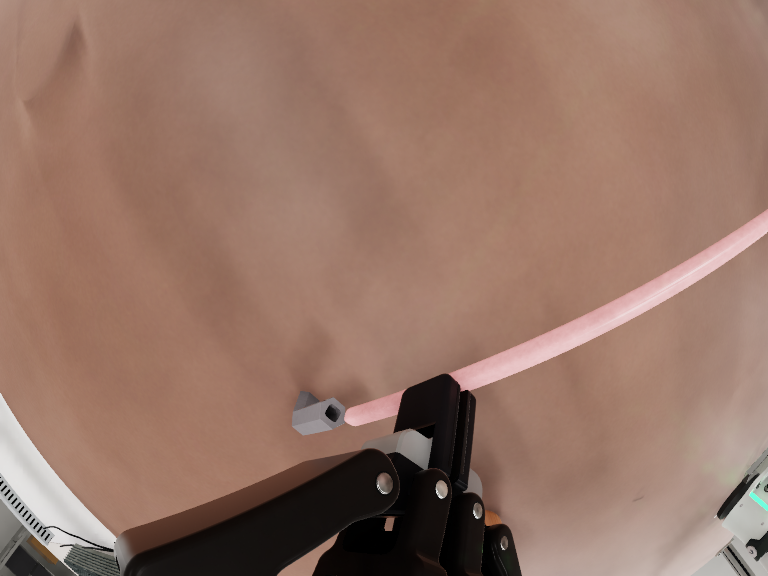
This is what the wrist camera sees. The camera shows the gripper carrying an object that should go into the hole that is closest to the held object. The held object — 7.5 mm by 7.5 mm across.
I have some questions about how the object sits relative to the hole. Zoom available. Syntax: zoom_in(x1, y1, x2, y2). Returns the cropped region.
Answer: zoom_in(290, 370, 390, 470)
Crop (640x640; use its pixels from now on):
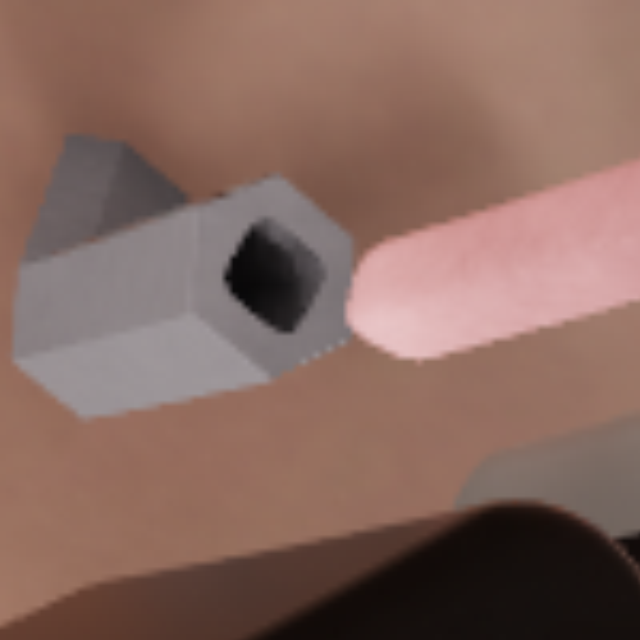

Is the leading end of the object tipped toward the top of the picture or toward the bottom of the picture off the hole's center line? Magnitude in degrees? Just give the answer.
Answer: 1 deg down

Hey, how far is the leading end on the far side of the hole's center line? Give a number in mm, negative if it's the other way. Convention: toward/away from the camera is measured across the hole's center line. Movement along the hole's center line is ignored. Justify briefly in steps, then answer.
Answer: Leading end at [377, 308], hole at [275, 275]
Gap along the axis ≈ 18.6 mm
Pushed straight in, it lands at [246, 341]
Its miss has a component of 47.1 px nearer to the camera
Scale that way ≈ 10.37 px/mm
Offset = 47.1 / 10.37 = 4.5 mm
Final answer: -4.5

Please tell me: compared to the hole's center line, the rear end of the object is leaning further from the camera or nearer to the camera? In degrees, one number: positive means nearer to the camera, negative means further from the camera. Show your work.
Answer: Leading end at [377, 308]
10 mm back along its center line: [468, 281]
If it were straight, that would be at [459, 286]
The difference has a component of 11.1 px further from the camera
At about 11.27 px/mm, that's 11.1 / 11.27 = 1.0 mm
Its rear end leans asin(1.0 / 10) = 6° that way, so its leading end points nearer to the camera
Final answer: -6
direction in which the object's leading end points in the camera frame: [-0.70, 0.45, 0.55]
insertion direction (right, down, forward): [-0.64, 0.44, 0.63]
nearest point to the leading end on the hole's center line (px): [407, 236]
